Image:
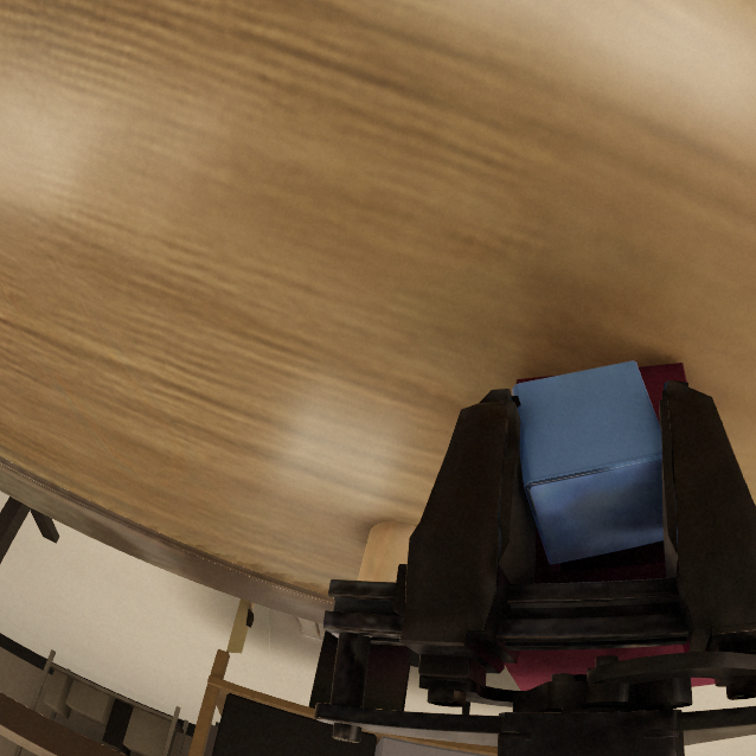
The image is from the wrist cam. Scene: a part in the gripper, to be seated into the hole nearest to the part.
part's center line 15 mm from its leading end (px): [591, 463]
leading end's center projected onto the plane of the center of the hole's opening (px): [601, 512]
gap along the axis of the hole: 3.5 mm
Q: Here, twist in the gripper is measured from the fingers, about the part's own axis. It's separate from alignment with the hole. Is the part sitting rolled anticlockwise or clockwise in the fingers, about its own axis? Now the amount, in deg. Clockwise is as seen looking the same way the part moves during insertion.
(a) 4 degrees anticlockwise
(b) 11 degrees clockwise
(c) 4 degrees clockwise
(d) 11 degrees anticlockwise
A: d
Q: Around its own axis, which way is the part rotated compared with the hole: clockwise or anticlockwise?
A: anticlockwise
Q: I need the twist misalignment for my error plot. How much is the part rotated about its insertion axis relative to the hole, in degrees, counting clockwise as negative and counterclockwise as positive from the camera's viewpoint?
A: 9°
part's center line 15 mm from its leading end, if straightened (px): [592, 462]
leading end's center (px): [599, 504]
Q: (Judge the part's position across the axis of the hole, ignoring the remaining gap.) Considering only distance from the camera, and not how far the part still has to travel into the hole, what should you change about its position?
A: Move it closer to the camera
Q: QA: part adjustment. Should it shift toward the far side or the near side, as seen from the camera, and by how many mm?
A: Near side, 1.1 mm
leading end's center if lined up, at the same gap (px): [610, 506]
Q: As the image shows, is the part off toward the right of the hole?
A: No
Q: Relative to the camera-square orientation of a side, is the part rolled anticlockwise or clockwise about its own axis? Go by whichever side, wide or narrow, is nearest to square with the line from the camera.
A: anticlockwise
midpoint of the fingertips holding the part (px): [592, 420]
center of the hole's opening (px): [611, 514]
